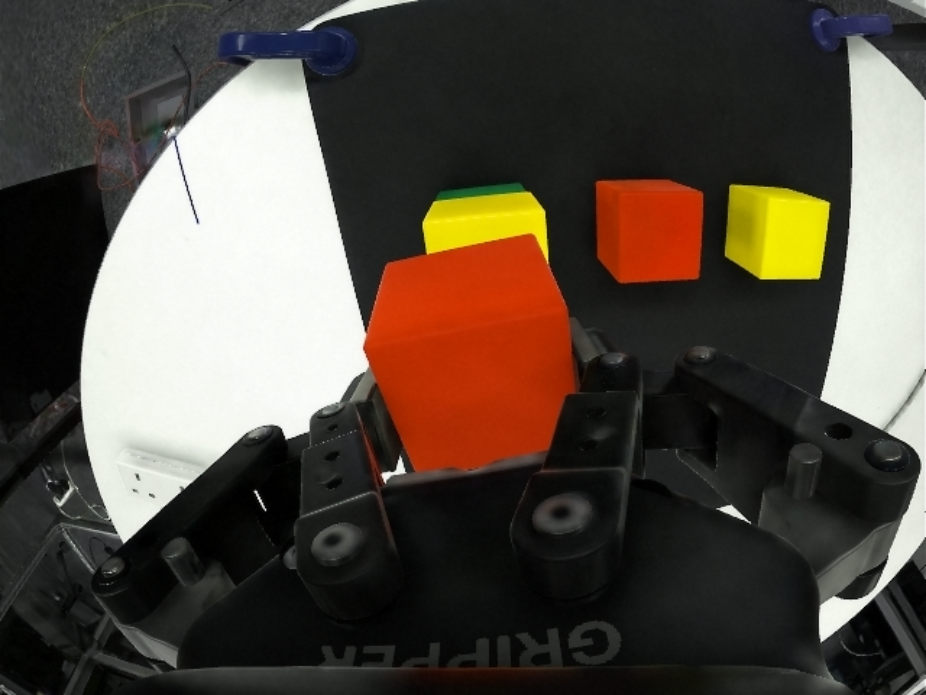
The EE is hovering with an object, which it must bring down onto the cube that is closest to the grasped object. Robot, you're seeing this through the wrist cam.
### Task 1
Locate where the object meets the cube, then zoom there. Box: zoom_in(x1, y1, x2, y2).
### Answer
zoom_in(330, 160, 610, 440)
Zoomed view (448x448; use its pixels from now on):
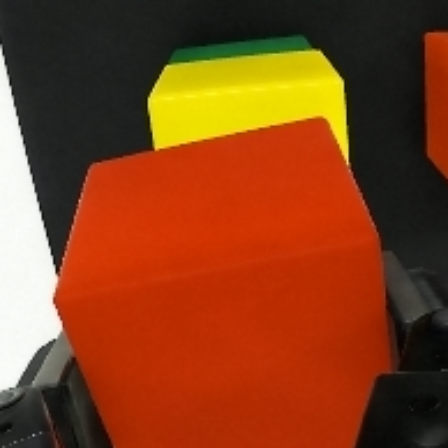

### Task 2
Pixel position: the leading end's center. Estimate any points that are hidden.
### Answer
x=230, y=240

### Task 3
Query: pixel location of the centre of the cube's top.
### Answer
x=254, y=180

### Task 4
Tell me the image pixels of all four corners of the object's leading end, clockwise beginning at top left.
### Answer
x=87, y=162, x=326, y=111, x=355, y=310, x=149, y=349

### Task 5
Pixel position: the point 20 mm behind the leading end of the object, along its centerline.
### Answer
x=234, y=292

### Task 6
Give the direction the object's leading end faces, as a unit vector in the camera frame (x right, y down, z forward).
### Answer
[-0.02, -0.57, 0.82]

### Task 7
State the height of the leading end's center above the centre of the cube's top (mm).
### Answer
34.0

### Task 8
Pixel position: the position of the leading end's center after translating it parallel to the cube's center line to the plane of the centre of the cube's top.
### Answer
x=230, y=190

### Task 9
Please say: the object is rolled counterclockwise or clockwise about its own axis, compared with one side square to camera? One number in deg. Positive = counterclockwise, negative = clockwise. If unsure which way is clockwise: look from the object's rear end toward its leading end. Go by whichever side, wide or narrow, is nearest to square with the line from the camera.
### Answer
7.3

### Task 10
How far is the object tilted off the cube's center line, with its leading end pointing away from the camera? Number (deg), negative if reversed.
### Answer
-7.8

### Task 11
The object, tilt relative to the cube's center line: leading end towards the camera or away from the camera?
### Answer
towards

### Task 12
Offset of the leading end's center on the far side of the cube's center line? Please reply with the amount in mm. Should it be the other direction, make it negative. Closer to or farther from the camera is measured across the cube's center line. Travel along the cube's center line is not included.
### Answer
2.3

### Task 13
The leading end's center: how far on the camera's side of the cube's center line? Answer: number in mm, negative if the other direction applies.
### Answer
-2.3

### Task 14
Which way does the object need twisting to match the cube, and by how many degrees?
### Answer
Clockwise, 5.5°

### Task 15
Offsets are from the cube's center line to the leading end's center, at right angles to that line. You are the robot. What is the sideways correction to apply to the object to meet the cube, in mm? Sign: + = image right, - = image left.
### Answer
+6.4 mm

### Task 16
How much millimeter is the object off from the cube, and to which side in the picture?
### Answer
6.4 mm to the left

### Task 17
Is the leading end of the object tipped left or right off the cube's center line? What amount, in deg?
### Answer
2.3 deg left

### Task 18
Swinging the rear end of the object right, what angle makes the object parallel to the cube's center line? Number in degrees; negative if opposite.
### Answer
-2.3
